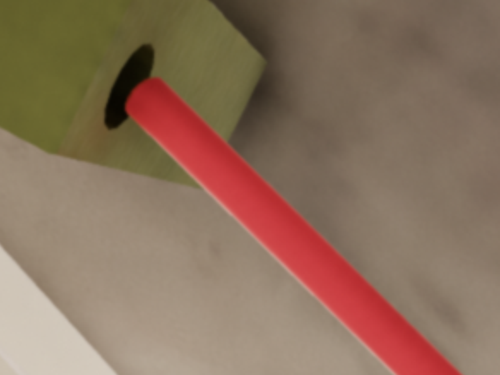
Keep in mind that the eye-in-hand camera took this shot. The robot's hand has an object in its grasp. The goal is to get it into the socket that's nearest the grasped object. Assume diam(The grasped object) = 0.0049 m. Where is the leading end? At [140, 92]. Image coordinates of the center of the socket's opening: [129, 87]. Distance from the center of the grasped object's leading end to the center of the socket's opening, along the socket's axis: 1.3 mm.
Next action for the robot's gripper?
Swing the object's back end 16 deg toward the top of the picture and 4 deg to the far side, pivoting on its leading end. Then slide it straight in.
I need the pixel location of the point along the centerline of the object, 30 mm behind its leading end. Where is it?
[355, 303]
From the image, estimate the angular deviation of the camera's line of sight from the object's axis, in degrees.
70 deg
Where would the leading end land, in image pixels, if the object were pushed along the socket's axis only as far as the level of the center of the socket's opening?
[128, 85]
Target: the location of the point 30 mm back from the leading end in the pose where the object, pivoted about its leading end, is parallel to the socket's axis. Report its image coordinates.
[406, 236]
